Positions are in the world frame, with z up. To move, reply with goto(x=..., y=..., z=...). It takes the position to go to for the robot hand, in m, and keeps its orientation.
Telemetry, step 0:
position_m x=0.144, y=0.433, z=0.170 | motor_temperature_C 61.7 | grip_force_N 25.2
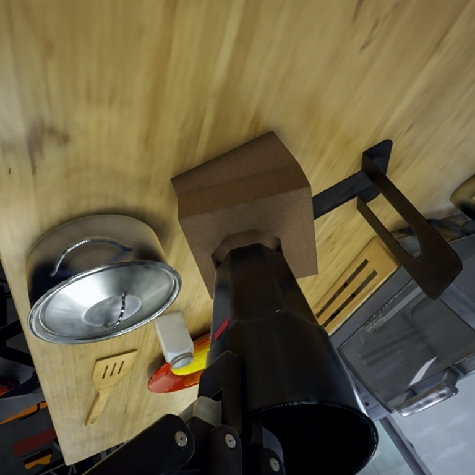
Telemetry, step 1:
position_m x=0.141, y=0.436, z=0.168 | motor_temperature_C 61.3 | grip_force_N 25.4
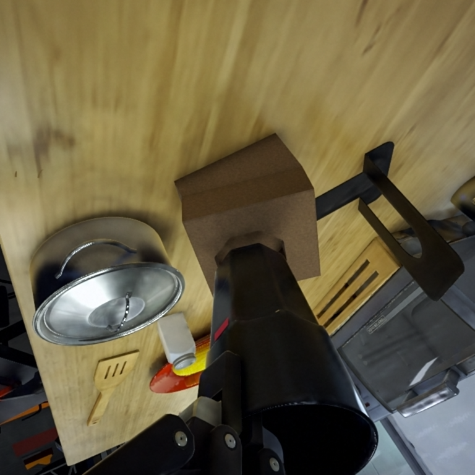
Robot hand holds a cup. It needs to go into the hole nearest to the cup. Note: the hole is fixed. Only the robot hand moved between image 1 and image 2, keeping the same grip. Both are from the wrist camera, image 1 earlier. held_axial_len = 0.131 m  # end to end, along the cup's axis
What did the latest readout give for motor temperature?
61.3 C
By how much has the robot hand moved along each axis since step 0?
x=-0.003, y=0.003, z=-0.002
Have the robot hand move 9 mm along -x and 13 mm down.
goto(x=0.132, y=0.436, z=0.155)
